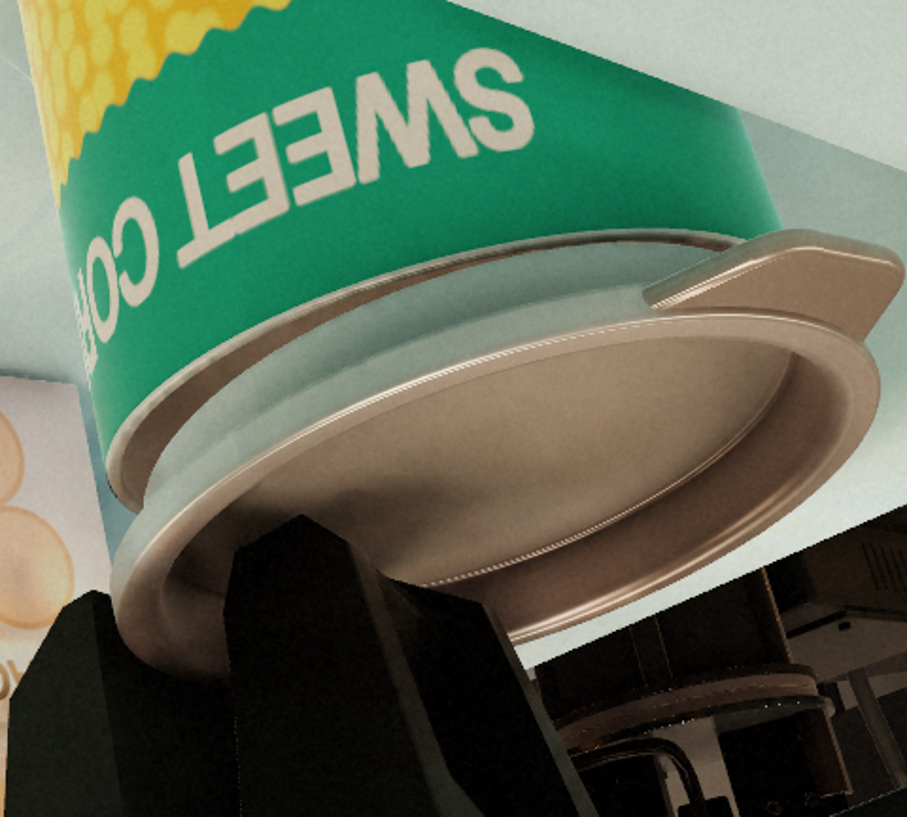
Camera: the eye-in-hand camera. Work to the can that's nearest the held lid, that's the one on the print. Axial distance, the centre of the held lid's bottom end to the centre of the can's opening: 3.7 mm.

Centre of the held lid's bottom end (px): (469, 439)
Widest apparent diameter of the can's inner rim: 692 px
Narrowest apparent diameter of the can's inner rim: 237 px
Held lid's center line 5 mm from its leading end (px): (488, 493)
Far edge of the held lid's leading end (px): (501, 548)
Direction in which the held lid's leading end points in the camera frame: [-0.27, -0.86, 0.44]
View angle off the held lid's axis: 66.1 degrees
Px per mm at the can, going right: 11.8
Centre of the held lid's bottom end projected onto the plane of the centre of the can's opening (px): (458, 399)
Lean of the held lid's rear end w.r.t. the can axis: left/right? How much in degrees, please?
3.3 degrees right
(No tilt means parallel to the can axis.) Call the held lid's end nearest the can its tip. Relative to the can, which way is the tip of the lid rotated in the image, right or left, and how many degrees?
Left, 3.3 degrees
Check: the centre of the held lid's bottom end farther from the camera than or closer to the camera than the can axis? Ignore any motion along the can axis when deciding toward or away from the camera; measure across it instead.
Closer
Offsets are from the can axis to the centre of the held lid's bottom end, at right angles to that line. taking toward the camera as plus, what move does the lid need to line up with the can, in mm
-4 mm
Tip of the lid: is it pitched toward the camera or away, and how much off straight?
Away, 5.4°
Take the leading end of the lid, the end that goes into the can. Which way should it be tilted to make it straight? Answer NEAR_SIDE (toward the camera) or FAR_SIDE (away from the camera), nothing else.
NEAR_SIDE
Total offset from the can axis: 4 mm
